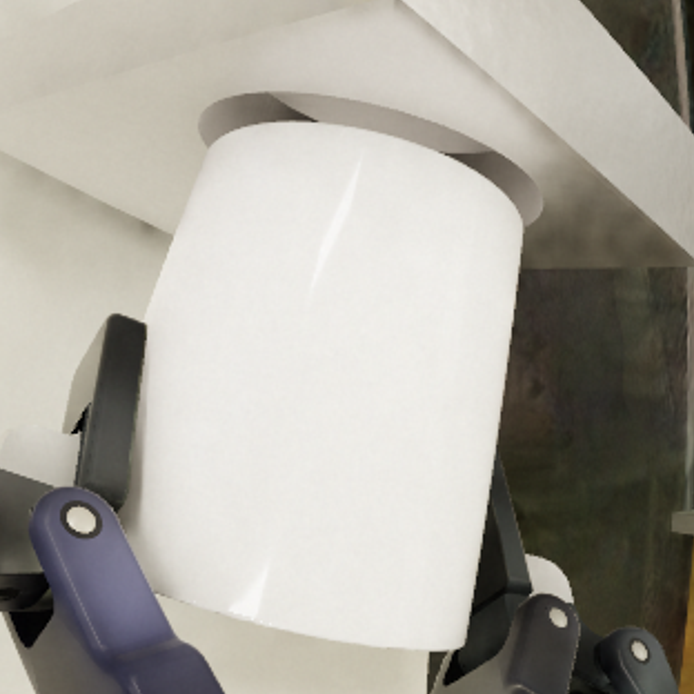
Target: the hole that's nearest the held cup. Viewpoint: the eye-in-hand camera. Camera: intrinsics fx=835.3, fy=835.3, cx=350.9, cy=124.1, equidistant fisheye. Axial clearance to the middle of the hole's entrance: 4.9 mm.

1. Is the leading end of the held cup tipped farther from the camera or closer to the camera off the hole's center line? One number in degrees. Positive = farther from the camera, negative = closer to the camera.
+5.5
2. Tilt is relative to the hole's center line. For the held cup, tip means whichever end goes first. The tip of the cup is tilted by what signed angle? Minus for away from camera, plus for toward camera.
-5.5°
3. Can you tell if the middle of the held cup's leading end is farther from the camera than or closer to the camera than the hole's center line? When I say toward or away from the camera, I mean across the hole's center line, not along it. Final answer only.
Farther
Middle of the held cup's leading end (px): (362, 203)
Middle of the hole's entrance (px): (367, 176)
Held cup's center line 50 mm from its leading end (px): (301, 446)
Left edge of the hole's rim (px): (198, 132)
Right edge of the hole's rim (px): (537, 218)
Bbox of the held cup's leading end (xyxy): [205, 118, 522, 266]
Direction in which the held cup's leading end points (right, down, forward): [0.23, -0.86, 0.46]
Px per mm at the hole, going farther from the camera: 1.6
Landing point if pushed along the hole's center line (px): (367, 181)
